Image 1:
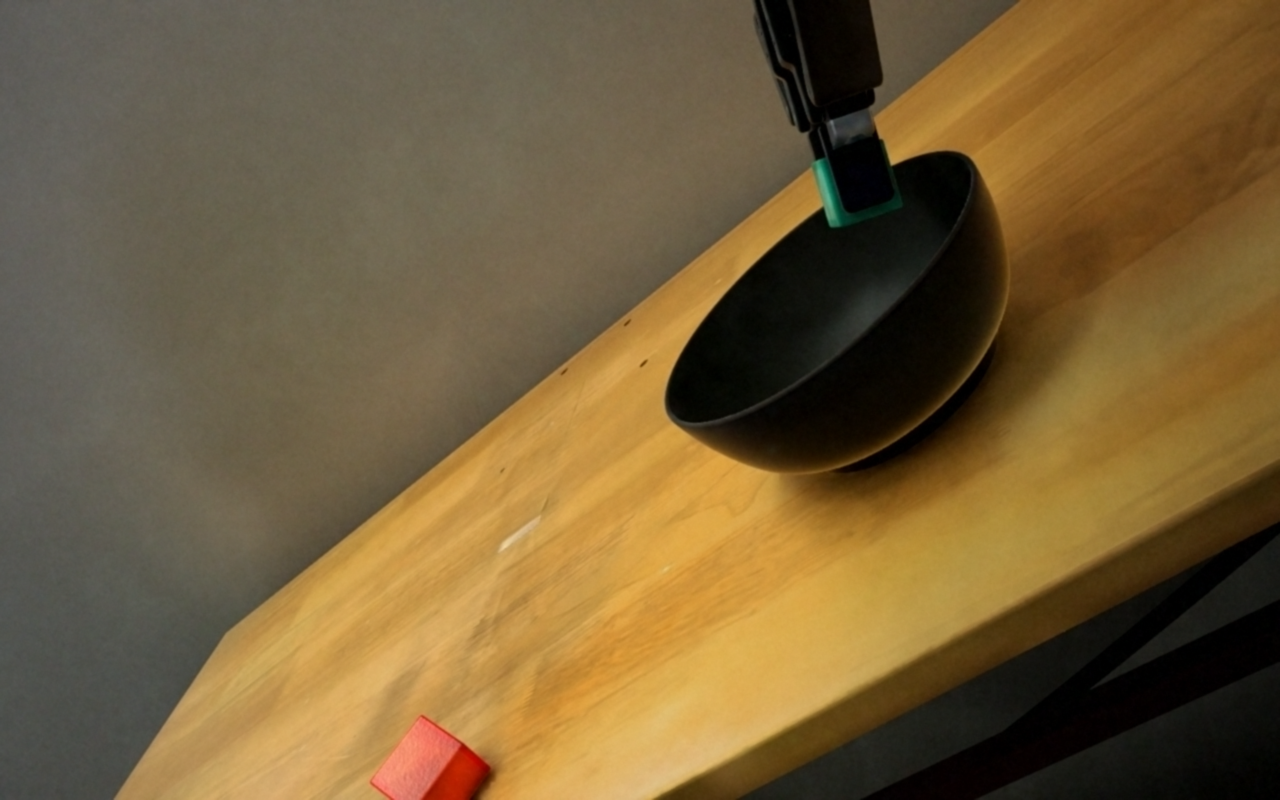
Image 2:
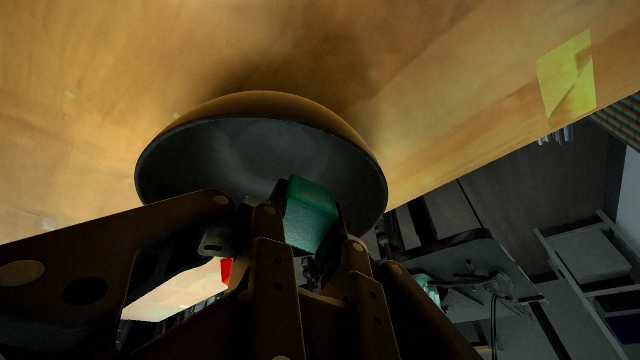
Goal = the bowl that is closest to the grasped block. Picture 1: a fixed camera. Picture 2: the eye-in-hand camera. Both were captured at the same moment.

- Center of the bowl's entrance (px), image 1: (807, 284)
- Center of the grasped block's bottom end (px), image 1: (865, 217)
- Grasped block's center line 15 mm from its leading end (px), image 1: (855, 183)
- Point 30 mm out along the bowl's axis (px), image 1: (764, 235)
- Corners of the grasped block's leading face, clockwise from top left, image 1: (829, 227), (889, 207), (904, 206), (840, 227)
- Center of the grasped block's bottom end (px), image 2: (303, 199)
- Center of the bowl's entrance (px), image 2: (270, 213)
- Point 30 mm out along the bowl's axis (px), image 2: (266, 252)
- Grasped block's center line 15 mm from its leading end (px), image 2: (302, 212)
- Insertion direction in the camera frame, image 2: [-0.04, -0.76, 0.64]
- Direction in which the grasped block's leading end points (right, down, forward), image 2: [-0.06, -0.40, 0.92]
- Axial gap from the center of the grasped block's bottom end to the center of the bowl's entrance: 8.4 mm
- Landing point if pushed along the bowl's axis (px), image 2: (303, 189)
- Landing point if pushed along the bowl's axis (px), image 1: (877, 231)
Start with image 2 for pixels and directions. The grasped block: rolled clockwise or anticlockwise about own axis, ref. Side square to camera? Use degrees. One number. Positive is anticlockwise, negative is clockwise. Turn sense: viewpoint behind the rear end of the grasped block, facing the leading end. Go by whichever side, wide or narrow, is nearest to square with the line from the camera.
-25
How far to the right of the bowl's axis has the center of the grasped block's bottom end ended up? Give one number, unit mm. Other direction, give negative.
21.0
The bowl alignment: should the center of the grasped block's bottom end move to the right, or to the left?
Left
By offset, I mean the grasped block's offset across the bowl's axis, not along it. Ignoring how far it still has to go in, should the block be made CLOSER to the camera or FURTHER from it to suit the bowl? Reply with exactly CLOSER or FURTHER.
FURTHER
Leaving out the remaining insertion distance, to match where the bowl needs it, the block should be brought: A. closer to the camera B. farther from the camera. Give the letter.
B
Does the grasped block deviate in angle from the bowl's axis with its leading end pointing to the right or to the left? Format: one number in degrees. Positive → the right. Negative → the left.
2
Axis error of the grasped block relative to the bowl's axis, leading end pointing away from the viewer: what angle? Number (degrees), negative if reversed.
26
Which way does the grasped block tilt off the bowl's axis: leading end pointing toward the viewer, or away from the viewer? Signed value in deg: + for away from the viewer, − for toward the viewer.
26
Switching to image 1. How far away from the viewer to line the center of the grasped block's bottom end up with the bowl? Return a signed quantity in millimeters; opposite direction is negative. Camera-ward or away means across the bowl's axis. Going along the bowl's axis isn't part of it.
6.4
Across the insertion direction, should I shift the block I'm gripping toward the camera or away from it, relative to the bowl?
I should shift it away from the camera.
